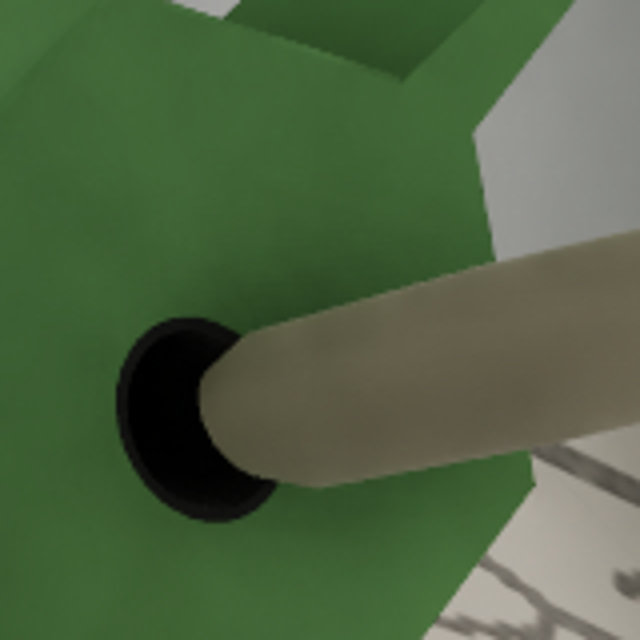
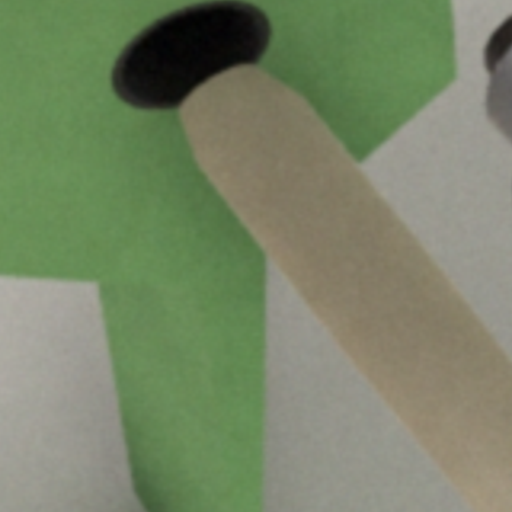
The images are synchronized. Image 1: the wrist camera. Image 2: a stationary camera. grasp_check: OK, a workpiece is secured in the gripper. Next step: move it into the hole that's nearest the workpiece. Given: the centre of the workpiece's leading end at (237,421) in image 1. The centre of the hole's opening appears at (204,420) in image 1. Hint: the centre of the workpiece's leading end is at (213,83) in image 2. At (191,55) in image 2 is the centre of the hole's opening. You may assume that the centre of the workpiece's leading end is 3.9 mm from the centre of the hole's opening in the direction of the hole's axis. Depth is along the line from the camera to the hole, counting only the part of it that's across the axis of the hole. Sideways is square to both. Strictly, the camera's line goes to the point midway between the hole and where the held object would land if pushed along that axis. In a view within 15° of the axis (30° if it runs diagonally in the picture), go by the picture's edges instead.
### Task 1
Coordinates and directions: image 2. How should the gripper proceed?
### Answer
Swing the workpiece's tail end 2.2° left and 17.1° toward the camera, pivoting on its leading end. Then guide it straight in.
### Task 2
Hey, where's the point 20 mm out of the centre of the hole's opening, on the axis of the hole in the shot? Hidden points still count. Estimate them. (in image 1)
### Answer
(377,472)
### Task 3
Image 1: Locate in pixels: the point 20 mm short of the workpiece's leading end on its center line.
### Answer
(433,374)
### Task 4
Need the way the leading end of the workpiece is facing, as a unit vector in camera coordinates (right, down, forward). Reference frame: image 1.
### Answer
[-0.73, 0.26, 0.63]
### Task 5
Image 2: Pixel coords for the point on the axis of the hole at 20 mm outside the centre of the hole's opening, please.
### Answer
(289,190)
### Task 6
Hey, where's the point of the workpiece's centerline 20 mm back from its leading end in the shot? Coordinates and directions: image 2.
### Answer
(341,245)
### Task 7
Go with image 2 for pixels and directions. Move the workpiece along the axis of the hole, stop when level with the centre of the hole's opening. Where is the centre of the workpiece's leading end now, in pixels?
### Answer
(194,57)
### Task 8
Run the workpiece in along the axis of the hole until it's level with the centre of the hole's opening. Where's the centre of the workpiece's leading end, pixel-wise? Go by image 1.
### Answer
(206,412)
